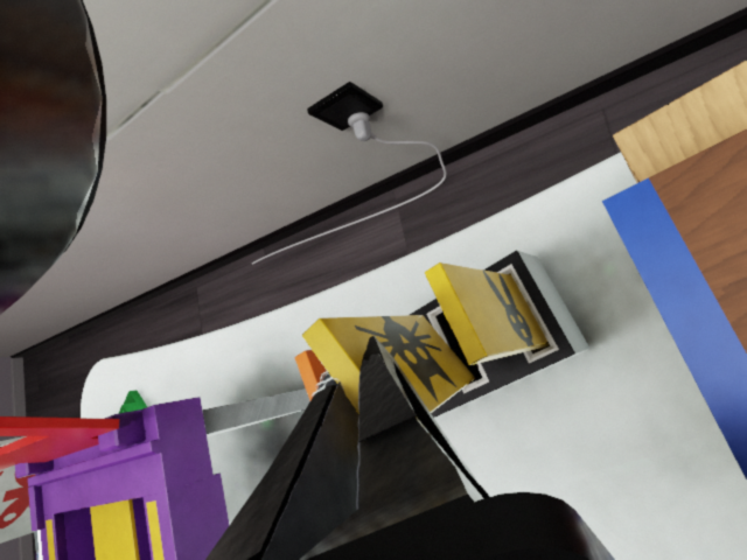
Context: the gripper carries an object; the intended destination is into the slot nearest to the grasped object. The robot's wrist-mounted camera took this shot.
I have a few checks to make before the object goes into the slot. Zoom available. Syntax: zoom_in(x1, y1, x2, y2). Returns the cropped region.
zoom_in(180, 160, 550, 530)
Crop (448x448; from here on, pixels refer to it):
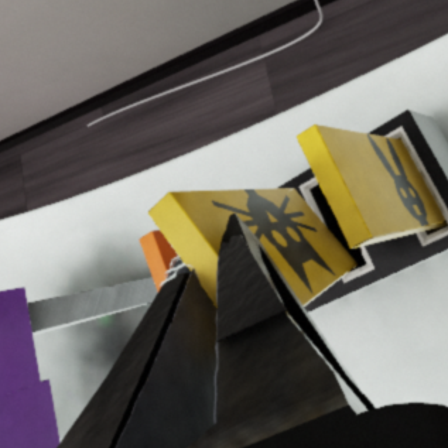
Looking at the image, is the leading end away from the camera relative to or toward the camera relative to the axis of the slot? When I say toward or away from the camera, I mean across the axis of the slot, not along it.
Toward
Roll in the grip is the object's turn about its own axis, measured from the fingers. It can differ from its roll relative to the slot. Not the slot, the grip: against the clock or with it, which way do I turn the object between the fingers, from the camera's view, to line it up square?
with
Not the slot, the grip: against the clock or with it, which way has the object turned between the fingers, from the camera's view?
against
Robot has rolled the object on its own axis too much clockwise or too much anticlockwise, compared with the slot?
anticlockwise
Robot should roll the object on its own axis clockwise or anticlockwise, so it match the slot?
clockwise
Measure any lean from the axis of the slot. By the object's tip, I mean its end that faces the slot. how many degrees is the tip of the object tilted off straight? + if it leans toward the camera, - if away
-13°
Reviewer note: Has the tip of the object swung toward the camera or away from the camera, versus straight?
The tip has swung 13° away from the camera.
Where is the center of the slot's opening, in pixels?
(335, 225)
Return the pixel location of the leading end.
(317, 231)
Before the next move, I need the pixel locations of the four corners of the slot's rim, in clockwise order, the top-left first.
(304, 188), (324, 176), (369, 265), (346, 276)
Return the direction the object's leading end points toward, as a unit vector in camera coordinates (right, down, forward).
[0.37, 0.06, 0.93]
